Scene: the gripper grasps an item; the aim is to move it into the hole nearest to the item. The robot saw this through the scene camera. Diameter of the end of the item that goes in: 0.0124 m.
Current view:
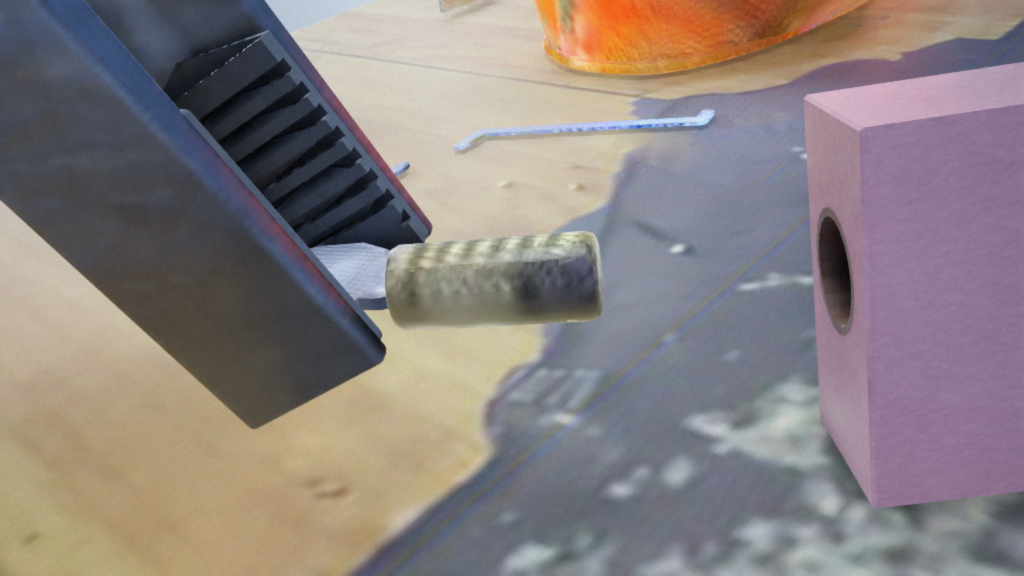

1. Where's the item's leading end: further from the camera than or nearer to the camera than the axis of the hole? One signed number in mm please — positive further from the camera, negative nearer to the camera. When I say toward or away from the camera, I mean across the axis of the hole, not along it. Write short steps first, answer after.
Leading end at (600, 275), hole at (834, 271)
Gap along the axis ≈ 33.6 mm
Pushed straight in, it lands at (849, 240)
Its miss has a component of 19.8 px nearer to the camera
Scale that way ≈ 1.92 px/mm
Offset = 19.8 / 1.92 = 10.3 mm
So: -10.3

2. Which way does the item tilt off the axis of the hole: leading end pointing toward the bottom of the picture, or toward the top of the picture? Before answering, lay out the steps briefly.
Leading end at (600, 275)
30 mm back along its center line: (390, 288)
If it were straight, that would be at (387, 304)
The difference has a component of 16.0 px toward the top of the picture
At about 7.08 px/mm, that's 16.0 / 7.08 = 2.3 mm
Its rear end leans asin(2.3 / 30) = 4° that way, so its leading end points toward the bottom of the picture
So: Down

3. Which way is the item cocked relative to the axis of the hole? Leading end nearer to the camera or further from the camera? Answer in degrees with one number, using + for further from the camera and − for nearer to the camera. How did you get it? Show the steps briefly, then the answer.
Leading end at (600, 275)
30 mm back along its center line: (390, 288)
If it were straight, that would be at (387, 304)
The difference has a component of 4.3 px further from the camera
At about 1.5 px/mm, that's 4.3 / 1.5 = 2.9 mm
Its rear end leans asin(2.9 / 30) = 6° that way, so its leading end points nearer to the camera
So: -6

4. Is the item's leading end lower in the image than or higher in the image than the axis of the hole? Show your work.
Leading end at (600, 275), hole at (834, 271)
Gap along the axis ≈ 33.6 mm
Pushed straight in, it lands at (849, 240)
Its miss has a component of 28.4 px toward the top of the picture
Scale that way ≈ 7.17 px/mm
Offset = 28.4 / 7.17 = 4.0 mm
So: Higher
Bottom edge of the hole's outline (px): (842, 327)
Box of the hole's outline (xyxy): [818, 216, 851, 326]
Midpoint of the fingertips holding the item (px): (347, 317)
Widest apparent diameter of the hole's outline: 111 px
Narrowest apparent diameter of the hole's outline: 28 px
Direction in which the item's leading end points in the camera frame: [0.98, -0.06, -0.18]
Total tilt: 7°
